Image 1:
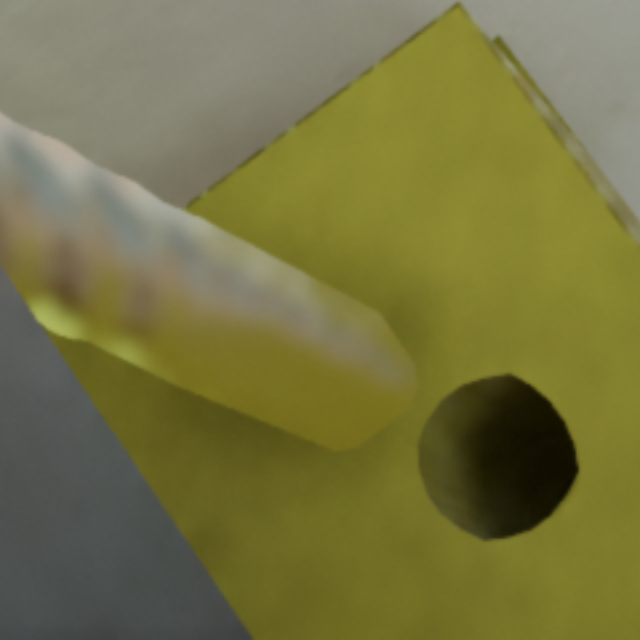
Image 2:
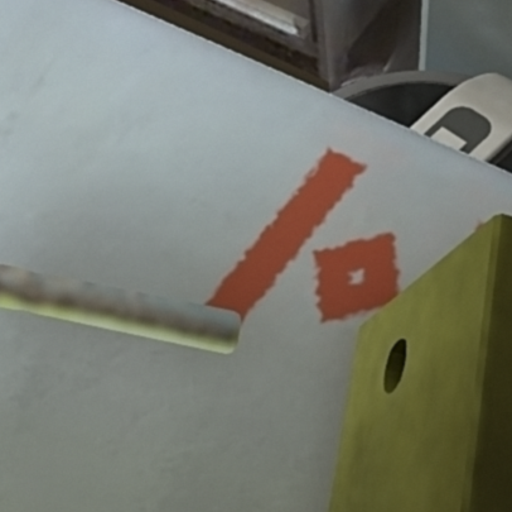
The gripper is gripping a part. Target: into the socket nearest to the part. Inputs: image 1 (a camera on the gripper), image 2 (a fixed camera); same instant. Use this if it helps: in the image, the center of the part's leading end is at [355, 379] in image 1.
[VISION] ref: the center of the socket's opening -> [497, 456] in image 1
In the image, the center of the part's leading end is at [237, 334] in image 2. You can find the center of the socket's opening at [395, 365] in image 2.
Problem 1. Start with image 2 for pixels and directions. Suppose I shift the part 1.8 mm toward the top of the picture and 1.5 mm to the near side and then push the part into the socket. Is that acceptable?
No. Swing the part's rear end 5 degrees toward the top of the picture and 2 degrees to the near side, pivoting on its leading end. Then make that move, and push it straight in.
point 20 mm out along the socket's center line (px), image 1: [406, 403]
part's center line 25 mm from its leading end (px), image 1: [135, 274]
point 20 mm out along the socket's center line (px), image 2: [245, 322]
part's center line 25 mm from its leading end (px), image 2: [55, 296]
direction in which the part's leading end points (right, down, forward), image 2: [0.97, 0.19, -0.12]
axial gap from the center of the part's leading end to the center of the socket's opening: 20.3 mm
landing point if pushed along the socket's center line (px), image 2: [388, 377]
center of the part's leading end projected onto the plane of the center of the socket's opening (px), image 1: [452, 436]
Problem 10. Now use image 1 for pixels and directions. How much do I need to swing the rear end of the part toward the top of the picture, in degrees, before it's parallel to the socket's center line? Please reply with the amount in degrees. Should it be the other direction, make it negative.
-1
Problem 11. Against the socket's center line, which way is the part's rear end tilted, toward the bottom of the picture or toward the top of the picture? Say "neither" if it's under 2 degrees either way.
neither
